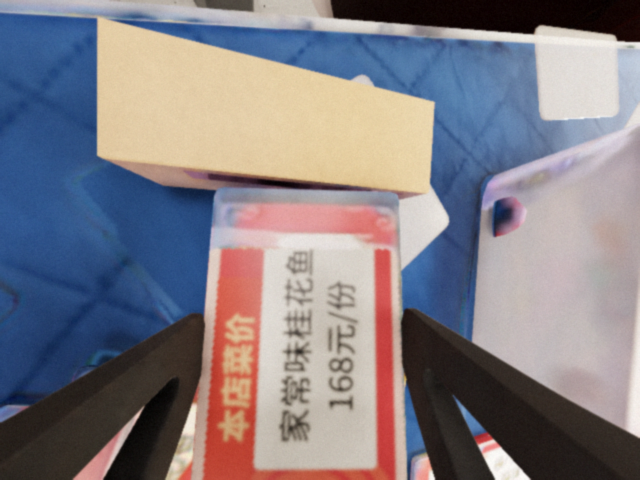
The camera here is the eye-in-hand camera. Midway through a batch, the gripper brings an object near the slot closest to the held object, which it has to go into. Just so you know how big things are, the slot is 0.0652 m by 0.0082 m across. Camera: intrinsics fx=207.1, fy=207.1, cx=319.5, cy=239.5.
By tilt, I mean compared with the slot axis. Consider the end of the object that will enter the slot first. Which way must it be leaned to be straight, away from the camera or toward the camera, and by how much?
Toward the camera, 8.9°
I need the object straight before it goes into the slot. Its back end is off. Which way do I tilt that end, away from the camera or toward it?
Away from the camera.
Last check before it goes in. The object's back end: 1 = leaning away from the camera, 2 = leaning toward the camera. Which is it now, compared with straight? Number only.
2
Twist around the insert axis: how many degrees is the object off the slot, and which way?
13.8°, counterclockwise
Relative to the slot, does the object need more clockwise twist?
Yes.
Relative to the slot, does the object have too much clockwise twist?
No.
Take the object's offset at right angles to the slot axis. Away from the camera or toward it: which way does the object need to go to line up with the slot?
away
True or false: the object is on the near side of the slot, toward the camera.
True
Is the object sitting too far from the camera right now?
No
